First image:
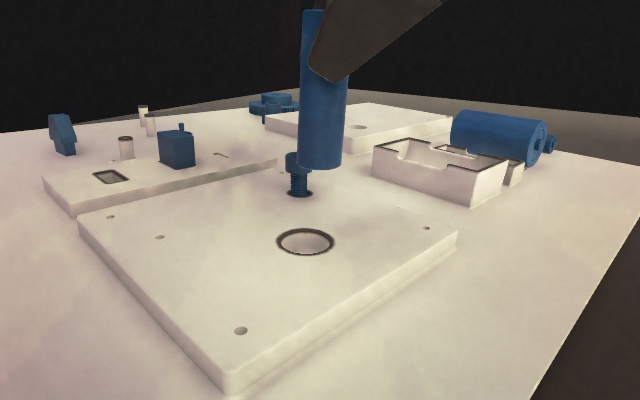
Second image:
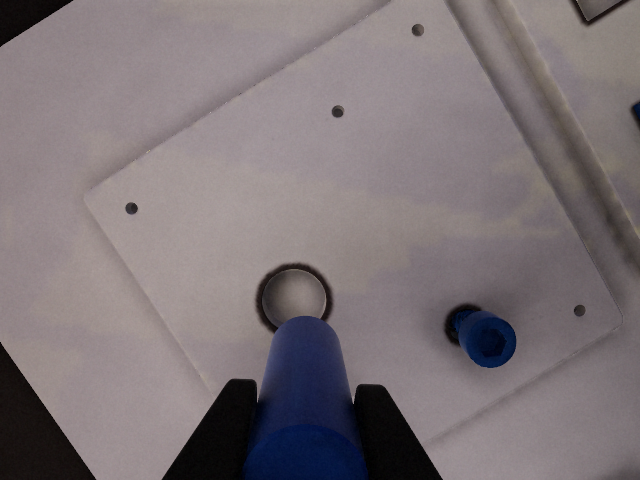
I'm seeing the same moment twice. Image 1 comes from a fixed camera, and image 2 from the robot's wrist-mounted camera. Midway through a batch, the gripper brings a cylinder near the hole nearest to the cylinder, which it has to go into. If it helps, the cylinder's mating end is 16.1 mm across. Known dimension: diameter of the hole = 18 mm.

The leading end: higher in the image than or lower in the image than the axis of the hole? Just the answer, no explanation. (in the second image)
lower
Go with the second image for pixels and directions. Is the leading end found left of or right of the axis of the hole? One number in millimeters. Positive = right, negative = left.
3.3
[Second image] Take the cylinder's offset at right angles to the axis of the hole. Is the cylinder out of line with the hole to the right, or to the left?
right
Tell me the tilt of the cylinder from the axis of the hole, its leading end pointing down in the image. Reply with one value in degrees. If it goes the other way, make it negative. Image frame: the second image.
-1
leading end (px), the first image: (318, 165)
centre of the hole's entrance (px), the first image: (305, 241)
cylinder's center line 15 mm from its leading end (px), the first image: (321, 122)
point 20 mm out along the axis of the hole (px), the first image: (306, 190)
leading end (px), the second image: (305, 350)
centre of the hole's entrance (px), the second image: (294, 301)
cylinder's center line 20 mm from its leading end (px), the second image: (305, 387)
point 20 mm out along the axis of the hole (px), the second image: (292, 319)
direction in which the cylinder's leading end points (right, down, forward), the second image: [-0.03, -0.11, 0.99]
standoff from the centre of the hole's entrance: 28.2 mm
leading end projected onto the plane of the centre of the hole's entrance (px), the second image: (305, 318)
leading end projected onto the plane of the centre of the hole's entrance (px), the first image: (316, 236)
